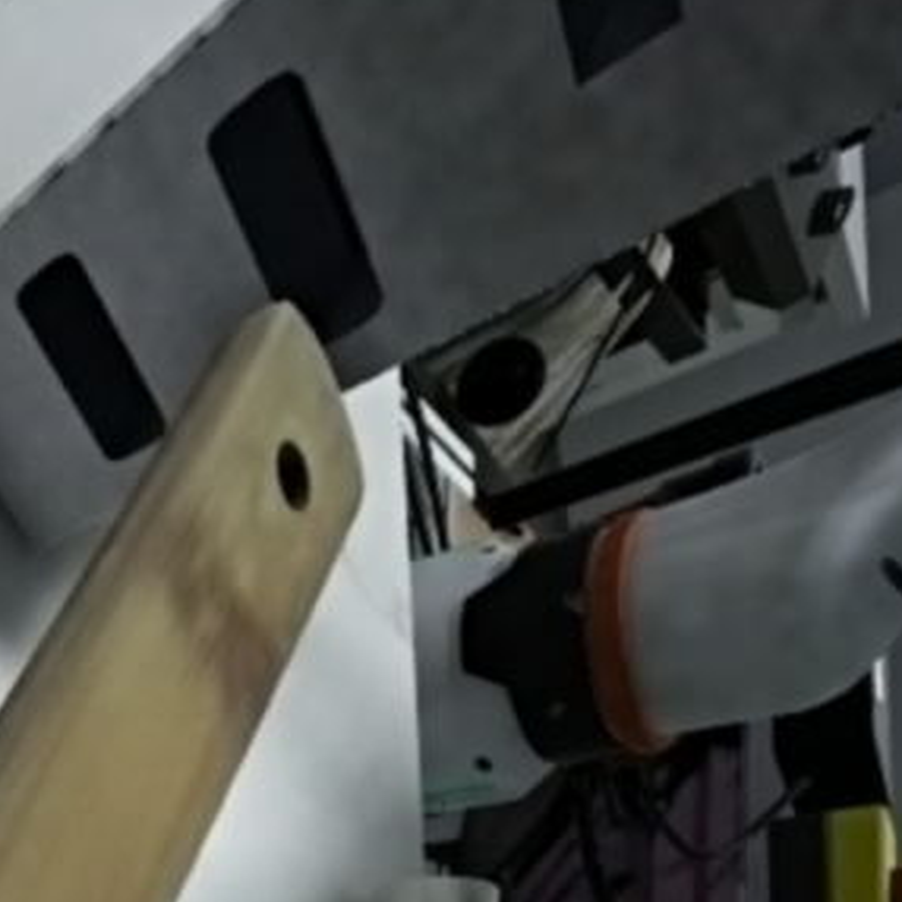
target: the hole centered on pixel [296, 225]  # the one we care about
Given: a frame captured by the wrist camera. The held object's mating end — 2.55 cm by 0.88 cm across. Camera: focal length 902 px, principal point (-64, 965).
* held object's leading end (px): (305, 396)
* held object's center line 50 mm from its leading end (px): (156, 673)
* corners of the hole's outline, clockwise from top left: (200, 135), (294, 56), (389, 310), (299, 361)
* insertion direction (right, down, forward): [0.46, -0.79, 0.41]
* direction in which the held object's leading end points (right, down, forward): [0.45, -0.79, 0.41]
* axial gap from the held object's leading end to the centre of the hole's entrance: 1.92 cm
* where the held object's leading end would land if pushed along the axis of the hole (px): (348, 316)
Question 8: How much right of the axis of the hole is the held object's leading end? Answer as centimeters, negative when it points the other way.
1.14
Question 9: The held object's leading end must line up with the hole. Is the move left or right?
left
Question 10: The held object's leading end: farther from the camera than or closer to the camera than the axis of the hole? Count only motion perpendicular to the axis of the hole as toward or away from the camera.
farther
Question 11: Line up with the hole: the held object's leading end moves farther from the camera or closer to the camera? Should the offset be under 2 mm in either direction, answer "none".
closer
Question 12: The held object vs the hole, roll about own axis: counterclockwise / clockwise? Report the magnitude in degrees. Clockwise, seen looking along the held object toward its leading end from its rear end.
clockwise, 2 degrees
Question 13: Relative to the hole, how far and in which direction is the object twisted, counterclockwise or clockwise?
It's twisted 2° clockwise.
